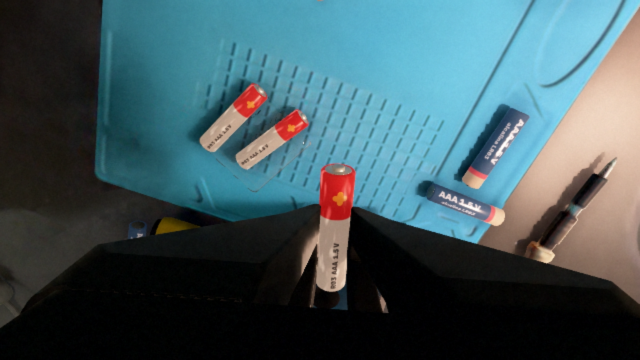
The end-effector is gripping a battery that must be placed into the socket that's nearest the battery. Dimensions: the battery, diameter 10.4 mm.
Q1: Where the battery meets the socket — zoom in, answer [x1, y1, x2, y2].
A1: [230, 130, 440, 340]
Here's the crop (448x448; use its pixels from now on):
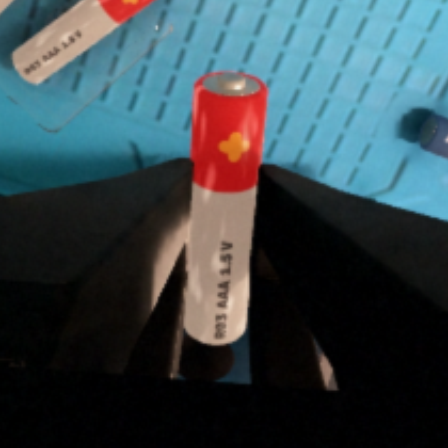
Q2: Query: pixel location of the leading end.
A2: (214, 324)
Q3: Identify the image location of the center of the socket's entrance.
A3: (201, 356)
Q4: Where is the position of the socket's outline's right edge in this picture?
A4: (234, 359)
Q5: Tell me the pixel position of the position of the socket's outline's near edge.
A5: (200, 382)
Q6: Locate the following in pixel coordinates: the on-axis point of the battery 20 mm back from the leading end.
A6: (221, 222)
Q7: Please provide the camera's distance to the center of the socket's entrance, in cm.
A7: 13.0 cm
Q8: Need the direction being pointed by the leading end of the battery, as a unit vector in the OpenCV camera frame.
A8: [-0.04, 0.91, 0.41]
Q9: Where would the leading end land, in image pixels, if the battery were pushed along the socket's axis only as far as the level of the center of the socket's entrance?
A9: (210, 377)
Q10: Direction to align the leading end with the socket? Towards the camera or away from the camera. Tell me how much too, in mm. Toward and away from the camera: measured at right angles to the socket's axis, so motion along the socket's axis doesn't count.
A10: 5 mm away
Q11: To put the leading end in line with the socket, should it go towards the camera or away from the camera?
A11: Away
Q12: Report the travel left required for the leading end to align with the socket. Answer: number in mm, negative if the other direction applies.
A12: 2
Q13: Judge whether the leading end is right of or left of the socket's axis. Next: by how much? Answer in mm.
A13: 2 mm right
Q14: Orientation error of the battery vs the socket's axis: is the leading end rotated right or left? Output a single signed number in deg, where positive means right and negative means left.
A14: 0
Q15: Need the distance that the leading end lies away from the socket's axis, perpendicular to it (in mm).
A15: 5
